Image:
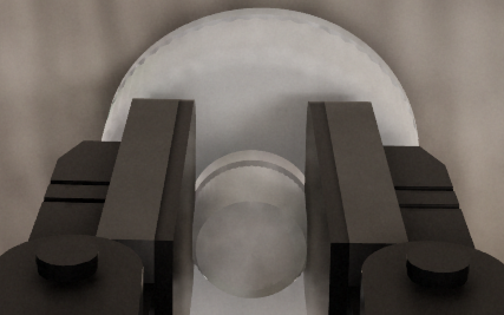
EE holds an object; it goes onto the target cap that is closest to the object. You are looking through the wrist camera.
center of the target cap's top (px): (257, 201)
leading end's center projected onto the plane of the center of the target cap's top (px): (252, 200)
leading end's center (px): (251, 205)
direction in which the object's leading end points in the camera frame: [0.04, -0.30, 0.95]
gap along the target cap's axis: 1 mm
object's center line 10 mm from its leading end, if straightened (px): (249, 251)
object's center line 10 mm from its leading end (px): (250, 249)
